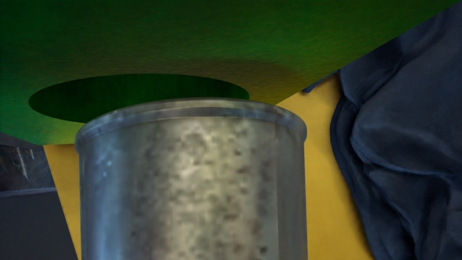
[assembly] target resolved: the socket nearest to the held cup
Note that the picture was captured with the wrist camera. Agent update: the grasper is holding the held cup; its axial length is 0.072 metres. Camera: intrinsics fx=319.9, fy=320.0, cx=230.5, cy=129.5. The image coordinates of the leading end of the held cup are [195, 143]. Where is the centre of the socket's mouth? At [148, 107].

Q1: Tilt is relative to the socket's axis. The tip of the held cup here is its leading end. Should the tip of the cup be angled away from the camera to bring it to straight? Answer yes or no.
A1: no
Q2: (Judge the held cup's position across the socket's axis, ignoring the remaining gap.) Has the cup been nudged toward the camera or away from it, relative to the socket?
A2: Toward it
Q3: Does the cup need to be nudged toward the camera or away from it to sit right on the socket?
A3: Away from it
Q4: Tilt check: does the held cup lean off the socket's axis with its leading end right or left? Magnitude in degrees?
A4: 2° right
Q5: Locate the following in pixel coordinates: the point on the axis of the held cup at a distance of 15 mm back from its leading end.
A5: [197, 194]
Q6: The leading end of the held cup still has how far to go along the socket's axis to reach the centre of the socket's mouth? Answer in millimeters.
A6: 14.1 mm
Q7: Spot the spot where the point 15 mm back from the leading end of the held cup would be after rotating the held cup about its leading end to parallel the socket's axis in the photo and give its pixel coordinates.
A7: [198, 194]
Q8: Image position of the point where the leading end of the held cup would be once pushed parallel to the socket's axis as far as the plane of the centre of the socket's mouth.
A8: [191, 97]
